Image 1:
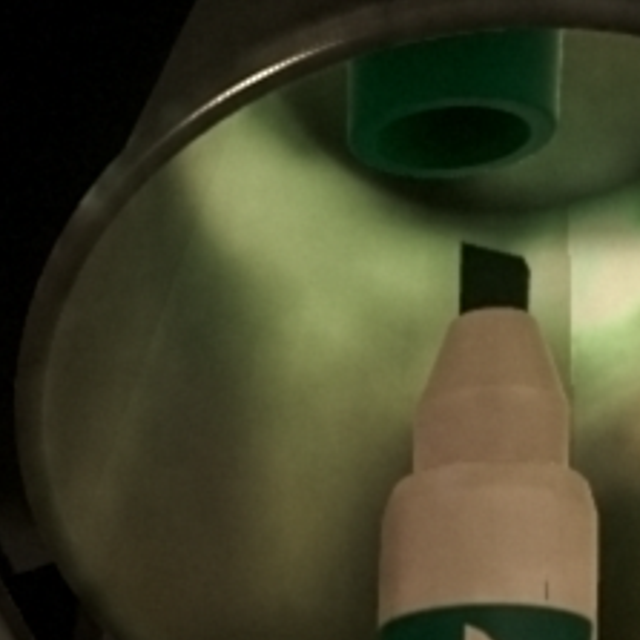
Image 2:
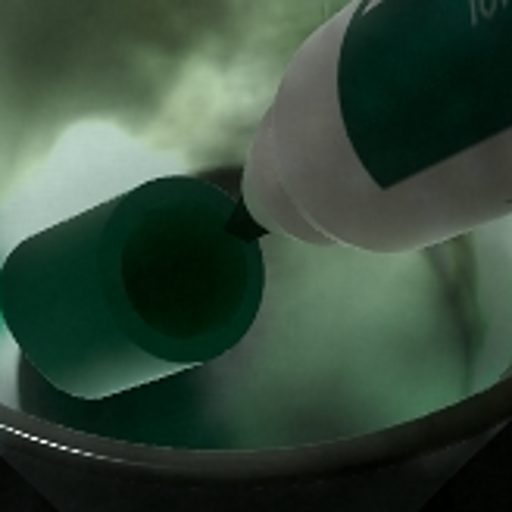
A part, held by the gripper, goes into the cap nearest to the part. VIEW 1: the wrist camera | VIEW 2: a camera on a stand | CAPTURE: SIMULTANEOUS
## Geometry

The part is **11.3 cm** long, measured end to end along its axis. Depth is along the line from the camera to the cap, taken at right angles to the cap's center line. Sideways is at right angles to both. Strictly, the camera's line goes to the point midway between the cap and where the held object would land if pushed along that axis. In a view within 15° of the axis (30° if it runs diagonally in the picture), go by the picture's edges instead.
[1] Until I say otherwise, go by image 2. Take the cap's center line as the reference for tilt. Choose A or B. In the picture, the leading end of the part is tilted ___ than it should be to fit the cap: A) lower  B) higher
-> A
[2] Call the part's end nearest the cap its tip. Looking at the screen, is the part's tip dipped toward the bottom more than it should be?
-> Yes
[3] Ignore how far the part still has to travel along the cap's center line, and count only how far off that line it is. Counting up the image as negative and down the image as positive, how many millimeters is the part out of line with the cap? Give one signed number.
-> -2.4 mm
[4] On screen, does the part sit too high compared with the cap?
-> Yes
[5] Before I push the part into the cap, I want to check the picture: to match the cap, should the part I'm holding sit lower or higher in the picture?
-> lower
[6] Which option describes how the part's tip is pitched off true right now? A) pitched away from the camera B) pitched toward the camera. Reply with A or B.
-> A
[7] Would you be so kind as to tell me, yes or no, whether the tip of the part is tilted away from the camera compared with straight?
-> Yes
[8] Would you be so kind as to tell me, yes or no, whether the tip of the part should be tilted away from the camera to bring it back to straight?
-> No
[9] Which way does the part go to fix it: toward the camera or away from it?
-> Toward the camera, 1.9 mm.
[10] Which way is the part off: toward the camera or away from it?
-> Away from the camera, 1.9 mm.
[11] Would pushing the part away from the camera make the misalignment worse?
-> Yes
